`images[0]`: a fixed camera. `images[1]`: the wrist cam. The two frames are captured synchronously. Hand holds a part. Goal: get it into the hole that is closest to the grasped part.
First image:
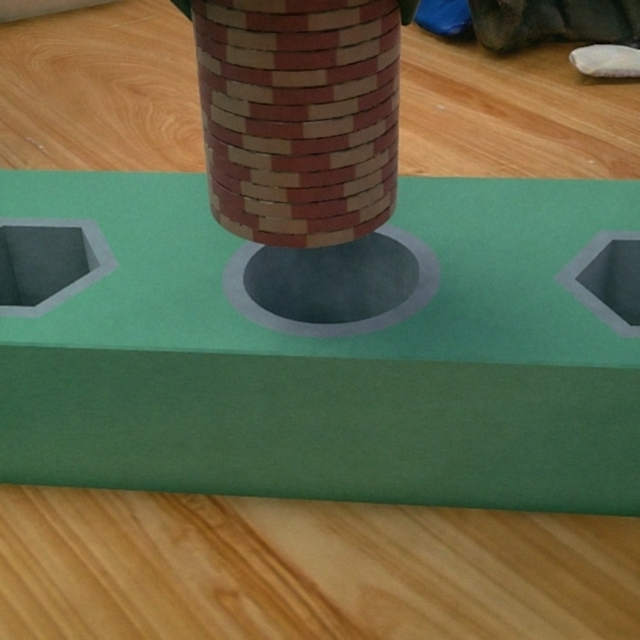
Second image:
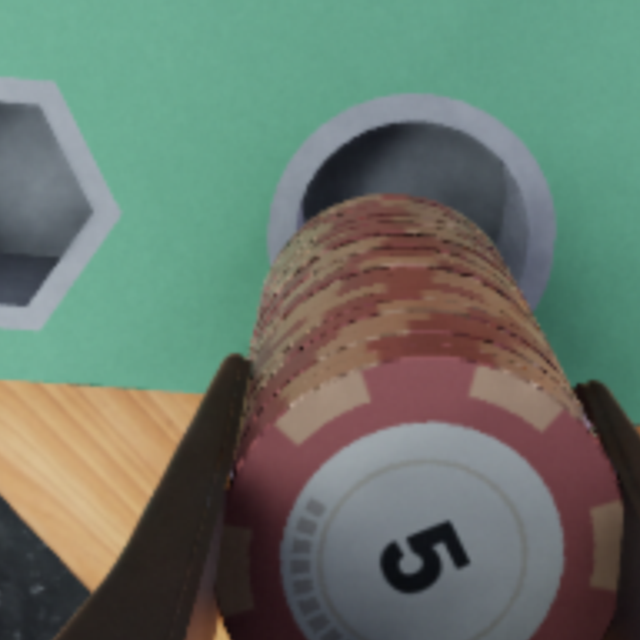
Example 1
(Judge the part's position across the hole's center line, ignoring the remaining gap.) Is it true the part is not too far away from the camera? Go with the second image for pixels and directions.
No

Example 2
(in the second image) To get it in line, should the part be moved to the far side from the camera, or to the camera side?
To the camera side, 5.8 mm.

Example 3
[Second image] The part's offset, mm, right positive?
-5.8 mm

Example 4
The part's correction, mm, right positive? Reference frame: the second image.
5.8 mm

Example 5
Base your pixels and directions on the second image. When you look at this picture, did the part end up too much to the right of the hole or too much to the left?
left
